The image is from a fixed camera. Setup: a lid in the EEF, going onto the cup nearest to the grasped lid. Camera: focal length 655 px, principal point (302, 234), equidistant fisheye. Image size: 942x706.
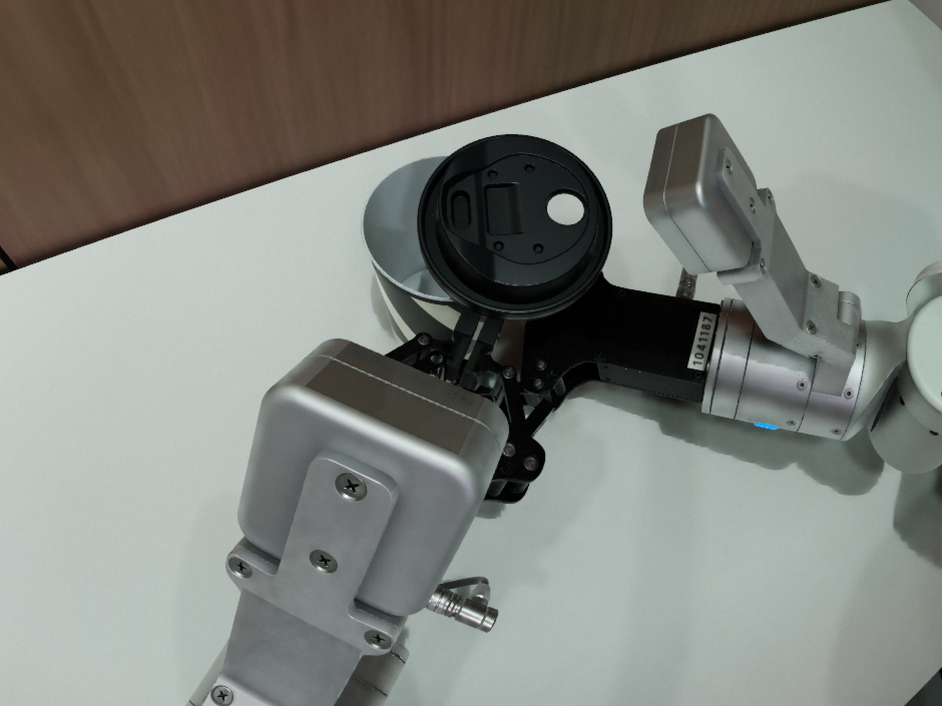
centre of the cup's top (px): (451, 221)
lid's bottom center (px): (514, 226)
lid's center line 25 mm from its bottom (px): (518, 201)
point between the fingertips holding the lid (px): (485, 314)
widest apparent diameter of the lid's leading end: 192 px
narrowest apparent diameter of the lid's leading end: 176 px
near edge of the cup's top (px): (436, 299)
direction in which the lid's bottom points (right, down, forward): [0.23, 0.41, 0.88]
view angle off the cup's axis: 38°
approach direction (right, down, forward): [0.13, 0.59, 0.80]
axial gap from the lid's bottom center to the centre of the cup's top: 0.011 m
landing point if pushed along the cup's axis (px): (511, 241)
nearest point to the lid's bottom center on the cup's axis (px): (452, 206)
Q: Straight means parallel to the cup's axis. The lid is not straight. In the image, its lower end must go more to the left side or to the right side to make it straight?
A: left
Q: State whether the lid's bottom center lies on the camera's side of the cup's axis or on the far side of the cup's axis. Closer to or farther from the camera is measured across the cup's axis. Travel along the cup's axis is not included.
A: camera's side
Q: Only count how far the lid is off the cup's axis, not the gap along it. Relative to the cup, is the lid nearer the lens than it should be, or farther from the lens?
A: Nearer
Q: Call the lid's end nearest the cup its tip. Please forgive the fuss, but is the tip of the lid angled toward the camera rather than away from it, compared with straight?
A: No
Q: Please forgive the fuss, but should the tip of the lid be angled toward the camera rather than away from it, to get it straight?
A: Yes
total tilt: 13°
